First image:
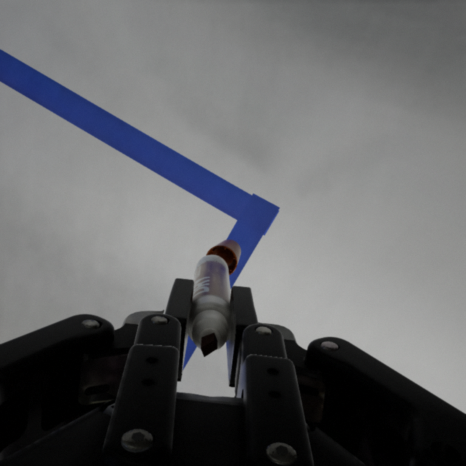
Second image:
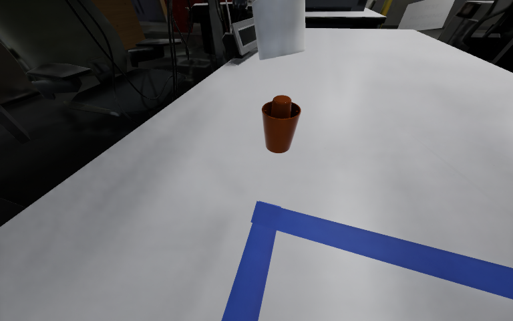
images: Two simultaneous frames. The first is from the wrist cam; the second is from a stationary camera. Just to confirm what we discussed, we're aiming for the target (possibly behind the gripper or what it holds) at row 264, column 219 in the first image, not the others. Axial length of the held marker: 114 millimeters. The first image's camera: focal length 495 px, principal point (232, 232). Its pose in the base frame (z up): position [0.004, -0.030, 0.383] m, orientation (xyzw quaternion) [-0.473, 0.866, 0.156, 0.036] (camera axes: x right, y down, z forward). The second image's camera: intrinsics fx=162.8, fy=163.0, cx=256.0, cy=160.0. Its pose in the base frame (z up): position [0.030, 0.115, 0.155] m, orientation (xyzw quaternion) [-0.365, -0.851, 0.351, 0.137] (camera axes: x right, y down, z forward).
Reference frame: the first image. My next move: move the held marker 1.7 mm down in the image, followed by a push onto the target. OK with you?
No. Tilt the held marker's rear end 14.1 degrees left and 5.9 degrees down in the image, pivoting on its leading end. Then make that move, and guide it straight on.
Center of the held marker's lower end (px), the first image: (212, 270)
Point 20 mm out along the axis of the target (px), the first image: (210, 275)
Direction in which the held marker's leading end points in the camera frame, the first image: [-0.03, -0.14, 0.99]
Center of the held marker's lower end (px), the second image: (281, 55)
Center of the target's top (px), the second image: (282, 98)
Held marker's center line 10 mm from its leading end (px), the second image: (279, 22)
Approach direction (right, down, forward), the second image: [0.02, 0.70, 0.72]
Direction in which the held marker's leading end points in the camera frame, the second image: [0.17, 0.83, 0.54]
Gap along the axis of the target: 17.2 mm
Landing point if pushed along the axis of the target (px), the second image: (278, 98)
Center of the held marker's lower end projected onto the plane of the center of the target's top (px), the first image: (219, 261)
